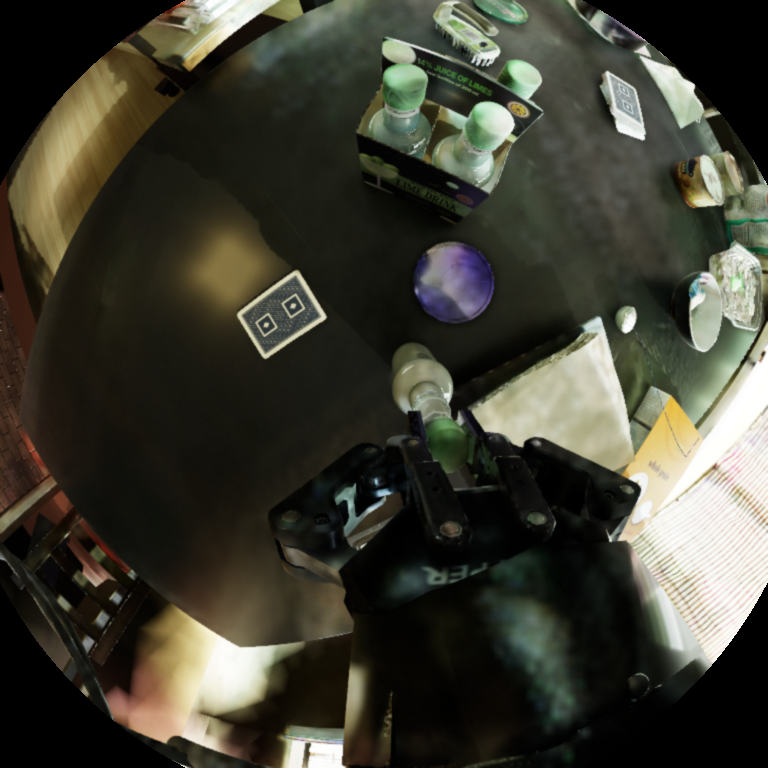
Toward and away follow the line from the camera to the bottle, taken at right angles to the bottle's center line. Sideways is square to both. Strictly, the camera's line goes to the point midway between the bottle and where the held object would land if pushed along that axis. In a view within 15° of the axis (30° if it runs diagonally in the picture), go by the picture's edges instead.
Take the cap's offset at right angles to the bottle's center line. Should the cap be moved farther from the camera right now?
No

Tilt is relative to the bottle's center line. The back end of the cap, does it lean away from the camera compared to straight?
No

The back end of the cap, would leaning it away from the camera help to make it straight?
Yes
